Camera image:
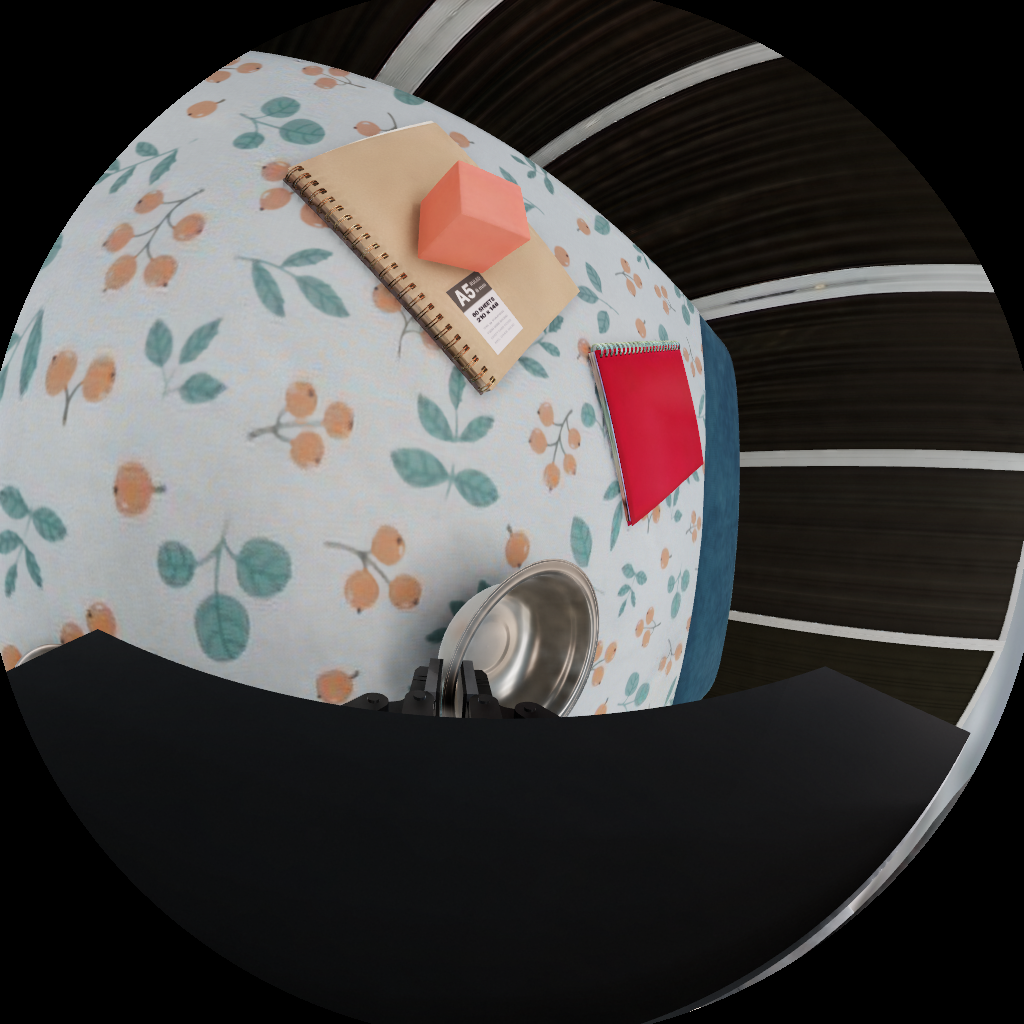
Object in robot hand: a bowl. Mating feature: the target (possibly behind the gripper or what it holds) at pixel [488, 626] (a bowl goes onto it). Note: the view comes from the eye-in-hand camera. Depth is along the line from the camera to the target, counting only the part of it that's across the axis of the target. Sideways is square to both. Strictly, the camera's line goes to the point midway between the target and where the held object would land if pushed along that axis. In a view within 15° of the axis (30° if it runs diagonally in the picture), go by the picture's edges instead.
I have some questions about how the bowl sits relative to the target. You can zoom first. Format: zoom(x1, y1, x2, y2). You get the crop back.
zoom(200, 440, 670, 910)
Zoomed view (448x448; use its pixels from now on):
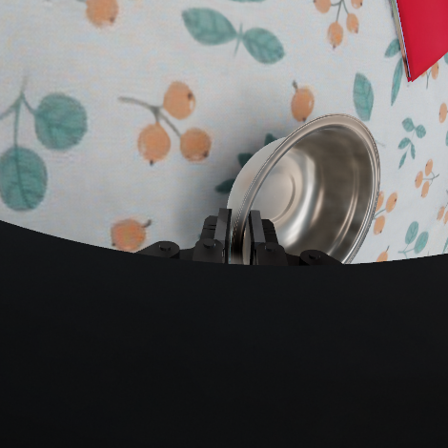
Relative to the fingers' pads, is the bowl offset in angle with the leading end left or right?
Left
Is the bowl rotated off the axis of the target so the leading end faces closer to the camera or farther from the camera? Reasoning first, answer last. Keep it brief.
Leading end at [272, 196]
30 mm back along its center line: [303, 211]
If it were straight, that would be at [300, 210]
The difference has a component of 3.4 px farther from the camera
At about 1.08 px/mm, that's 3.4 / 1.08 = 3.1 mm
Its tail end leans asin(3.1 / 30) = 6° that way, so its leading end points closer to the camera
So: Closer
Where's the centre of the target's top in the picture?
[274, 177]
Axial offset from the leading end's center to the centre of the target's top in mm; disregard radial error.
6.5 mm
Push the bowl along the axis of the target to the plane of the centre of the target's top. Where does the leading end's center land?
[266, 193]
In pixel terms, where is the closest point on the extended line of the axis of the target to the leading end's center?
[280, 180]
